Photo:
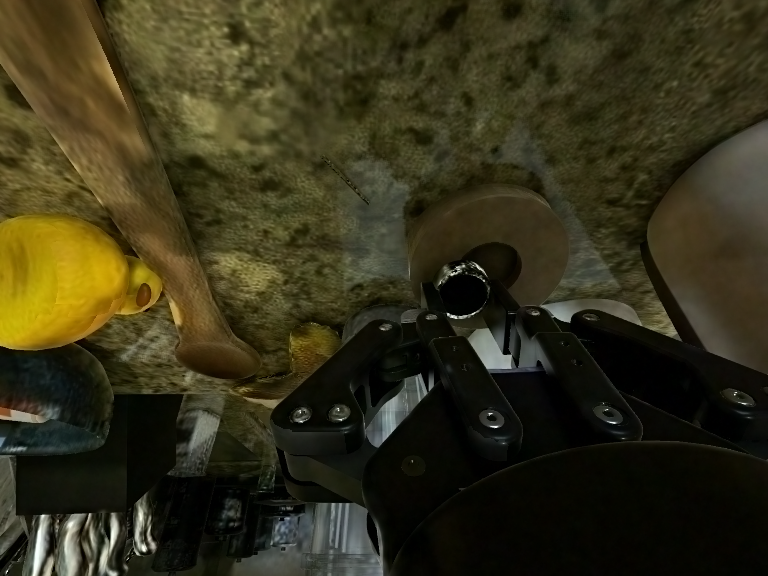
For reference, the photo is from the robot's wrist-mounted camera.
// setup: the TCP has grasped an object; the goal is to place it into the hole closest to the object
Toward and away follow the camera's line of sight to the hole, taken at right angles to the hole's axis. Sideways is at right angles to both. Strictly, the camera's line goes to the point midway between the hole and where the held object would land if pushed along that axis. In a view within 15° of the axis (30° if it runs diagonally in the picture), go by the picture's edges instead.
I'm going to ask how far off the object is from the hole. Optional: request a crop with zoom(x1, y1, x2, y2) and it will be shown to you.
zoom(360, 210, 570, 420)
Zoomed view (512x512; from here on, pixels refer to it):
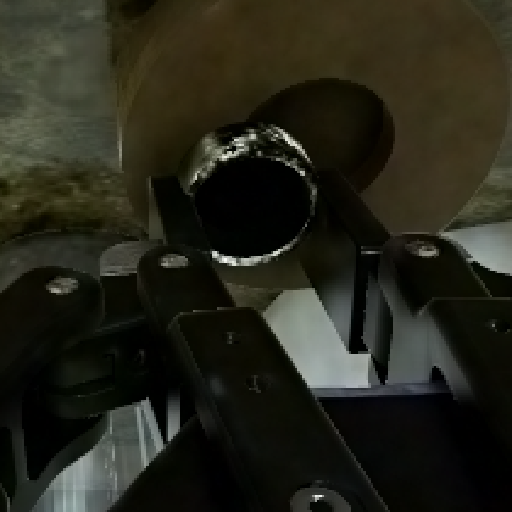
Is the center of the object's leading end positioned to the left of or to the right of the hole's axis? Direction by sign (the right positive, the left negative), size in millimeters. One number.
-15.8
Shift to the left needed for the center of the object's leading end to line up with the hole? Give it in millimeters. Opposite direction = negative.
-15.8
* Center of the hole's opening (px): (313,149)
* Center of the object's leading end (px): (241,180)
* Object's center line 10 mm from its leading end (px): (250,206)
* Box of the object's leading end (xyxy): [174, 121, 309, 235]
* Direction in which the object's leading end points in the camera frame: [0.01, -0.53, 0.85]
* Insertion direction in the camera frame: [-0.01, -0.58, 0.82]
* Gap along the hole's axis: 2.7 mm
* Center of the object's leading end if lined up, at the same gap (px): (316,156)
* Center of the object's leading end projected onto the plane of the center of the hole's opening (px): (238,173)
